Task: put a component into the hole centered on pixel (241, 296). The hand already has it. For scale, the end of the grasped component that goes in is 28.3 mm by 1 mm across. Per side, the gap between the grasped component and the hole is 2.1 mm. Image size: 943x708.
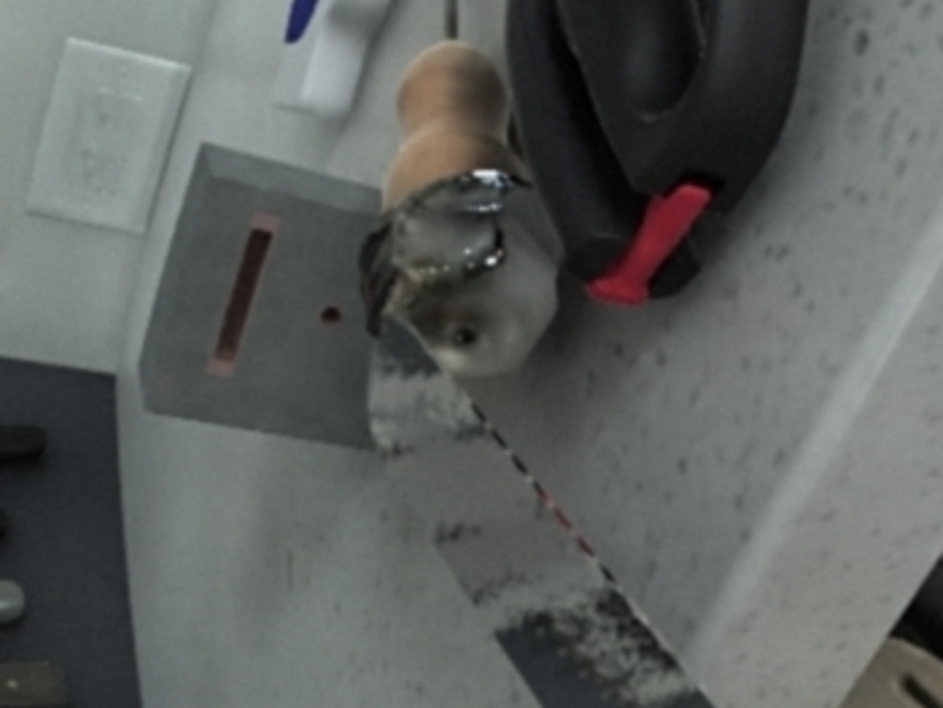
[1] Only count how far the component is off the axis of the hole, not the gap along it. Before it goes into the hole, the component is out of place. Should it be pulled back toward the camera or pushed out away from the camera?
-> Pushed out
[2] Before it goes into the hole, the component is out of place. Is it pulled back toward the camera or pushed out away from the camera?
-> Pulled back
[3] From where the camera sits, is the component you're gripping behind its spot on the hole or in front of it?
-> In front
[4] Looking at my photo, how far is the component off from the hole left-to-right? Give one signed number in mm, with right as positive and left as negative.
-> +19 mm
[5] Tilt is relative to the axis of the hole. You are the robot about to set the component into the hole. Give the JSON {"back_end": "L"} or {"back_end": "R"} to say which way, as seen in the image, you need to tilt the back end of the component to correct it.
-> {"back_end": "L"}
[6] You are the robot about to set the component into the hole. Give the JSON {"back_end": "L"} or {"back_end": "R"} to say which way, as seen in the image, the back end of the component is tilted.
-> {"back_end": "R"}
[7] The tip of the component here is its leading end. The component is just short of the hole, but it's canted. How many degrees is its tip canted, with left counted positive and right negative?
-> +4°
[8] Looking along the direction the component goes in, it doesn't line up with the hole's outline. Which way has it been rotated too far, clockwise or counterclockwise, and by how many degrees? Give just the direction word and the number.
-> counterclockwise 12
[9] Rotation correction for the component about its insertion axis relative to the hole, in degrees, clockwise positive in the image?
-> +12
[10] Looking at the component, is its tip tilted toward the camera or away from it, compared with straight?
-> toward
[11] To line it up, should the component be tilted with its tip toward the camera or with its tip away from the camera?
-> Tilt it 7° with its tip away from the camera.
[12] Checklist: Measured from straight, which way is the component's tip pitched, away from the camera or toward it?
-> The tip is pitched 7° toward the camera.
